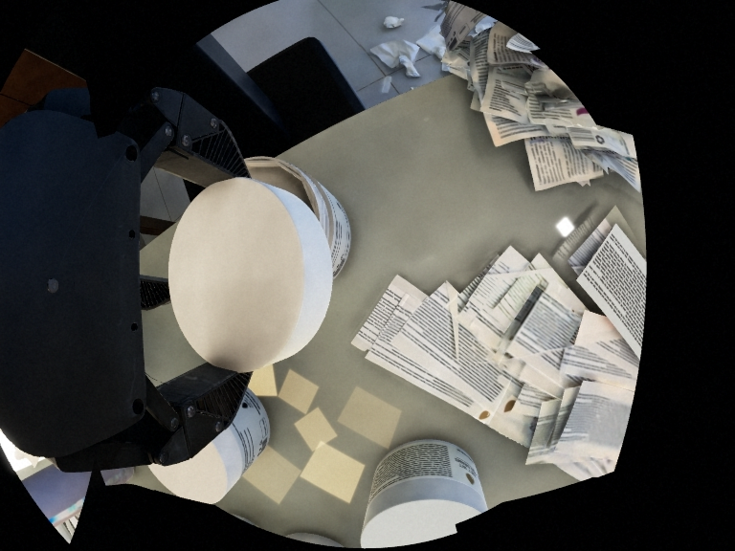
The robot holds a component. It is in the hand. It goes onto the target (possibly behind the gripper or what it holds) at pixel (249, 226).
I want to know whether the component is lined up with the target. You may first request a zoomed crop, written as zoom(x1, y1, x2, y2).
zoom(60, 30, 510, 480)
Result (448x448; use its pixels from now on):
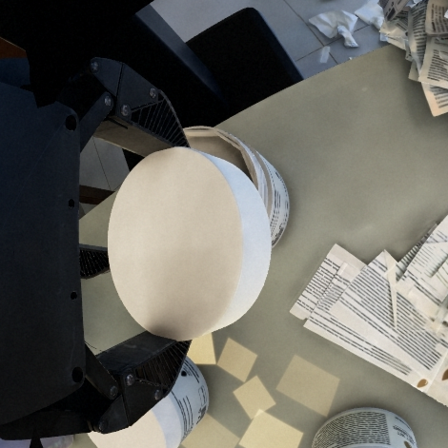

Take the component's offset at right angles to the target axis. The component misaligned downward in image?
Yes

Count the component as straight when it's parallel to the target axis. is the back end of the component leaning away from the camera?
yes

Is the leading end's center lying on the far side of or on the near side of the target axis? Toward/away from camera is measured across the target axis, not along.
Near side

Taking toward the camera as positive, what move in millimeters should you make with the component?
-17 mm
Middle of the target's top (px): (188, 196)
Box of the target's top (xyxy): [131, 126, 258, 269]
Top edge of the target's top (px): (201, 125)
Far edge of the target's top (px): (132, 190)
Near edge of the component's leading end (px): (270, 258)
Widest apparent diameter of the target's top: 145 px
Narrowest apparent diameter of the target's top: 123 px
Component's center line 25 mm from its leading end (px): (162, 244)
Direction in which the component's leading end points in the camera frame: [0.35, -0.01, 0.94]
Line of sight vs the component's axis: 41°
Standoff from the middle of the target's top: 18 mm
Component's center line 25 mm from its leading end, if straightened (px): (171, 244)
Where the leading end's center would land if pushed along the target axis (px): (206, 243)
